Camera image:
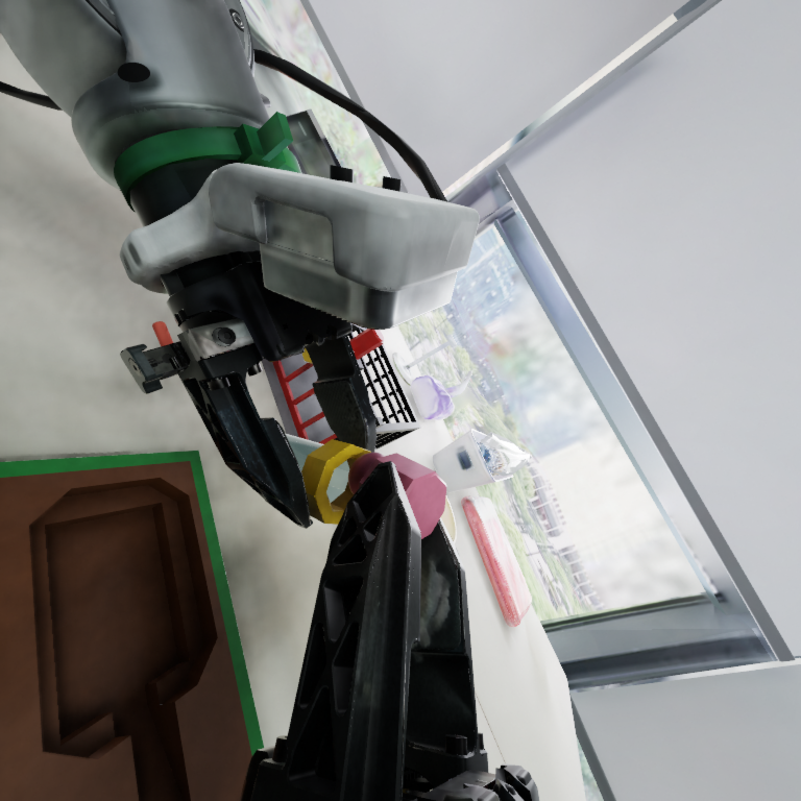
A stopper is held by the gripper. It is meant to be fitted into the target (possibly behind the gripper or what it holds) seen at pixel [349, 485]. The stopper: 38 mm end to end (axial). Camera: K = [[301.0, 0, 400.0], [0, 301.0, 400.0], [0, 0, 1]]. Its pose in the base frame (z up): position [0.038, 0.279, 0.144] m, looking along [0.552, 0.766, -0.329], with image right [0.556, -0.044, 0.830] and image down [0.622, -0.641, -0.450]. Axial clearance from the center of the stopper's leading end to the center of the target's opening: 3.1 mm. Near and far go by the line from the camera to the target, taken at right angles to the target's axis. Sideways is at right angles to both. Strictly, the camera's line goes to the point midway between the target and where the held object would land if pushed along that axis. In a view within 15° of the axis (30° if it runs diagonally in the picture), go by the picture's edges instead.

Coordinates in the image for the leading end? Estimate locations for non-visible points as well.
(365, 472)
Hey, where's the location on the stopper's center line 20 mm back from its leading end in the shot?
(392, 489)
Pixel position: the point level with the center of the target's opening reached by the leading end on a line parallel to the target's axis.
(360, 470)
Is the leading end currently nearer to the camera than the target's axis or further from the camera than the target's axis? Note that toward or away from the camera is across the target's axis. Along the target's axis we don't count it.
further
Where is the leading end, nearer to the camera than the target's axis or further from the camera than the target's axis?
further
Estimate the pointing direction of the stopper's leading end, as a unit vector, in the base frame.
[-0.09, 0.71, -0.70]
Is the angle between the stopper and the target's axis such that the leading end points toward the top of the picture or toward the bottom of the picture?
up
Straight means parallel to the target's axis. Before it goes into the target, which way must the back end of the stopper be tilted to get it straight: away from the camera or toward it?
The back end must be tilted 5° away from the camera.
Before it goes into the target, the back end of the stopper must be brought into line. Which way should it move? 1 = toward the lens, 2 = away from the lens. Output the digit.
2
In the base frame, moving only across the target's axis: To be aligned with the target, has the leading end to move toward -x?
yes
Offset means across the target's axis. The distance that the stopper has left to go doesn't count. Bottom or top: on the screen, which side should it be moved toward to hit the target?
bottom
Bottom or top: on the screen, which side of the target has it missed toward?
top
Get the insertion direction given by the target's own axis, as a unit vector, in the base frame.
[-0.14, 0.56, -0.81]
